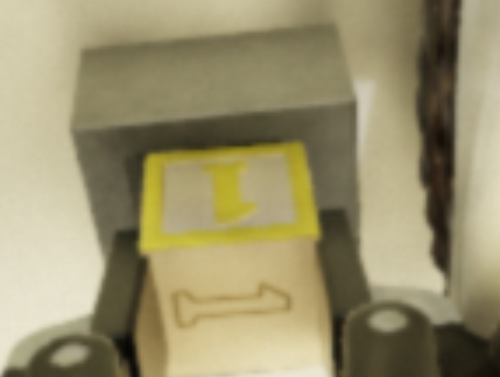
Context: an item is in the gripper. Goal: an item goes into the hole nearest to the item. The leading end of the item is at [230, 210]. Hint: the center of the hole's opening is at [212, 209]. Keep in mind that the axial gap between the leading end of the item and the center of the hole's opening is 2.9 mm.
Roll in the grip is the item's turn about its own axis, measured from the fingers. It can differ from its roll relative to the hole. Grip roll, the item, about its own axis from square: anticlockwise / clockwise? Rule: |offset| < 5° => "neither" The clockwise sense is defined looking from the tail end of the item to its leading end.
neither
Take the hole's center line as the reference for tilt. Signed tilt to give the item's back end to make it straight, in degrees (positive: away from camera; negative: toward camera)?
+4°
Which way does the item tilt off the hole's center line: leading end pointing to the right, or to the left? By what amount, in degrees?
right, 1°
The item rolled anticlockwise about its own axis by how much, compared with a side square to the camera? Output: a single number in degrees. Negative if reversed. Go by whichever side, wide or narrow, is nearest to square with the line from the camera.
2
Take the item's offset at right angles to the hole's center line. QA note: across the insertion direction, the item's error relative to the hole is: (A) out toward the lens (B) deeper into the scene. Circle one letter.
A
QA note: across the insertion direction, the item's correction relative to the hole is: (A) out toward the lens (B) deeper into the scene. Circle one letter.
B
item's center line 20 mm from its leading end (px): [233, 275]
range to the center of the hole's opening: 19.2 cm
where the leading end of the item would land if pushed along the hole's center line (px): [229, 201]
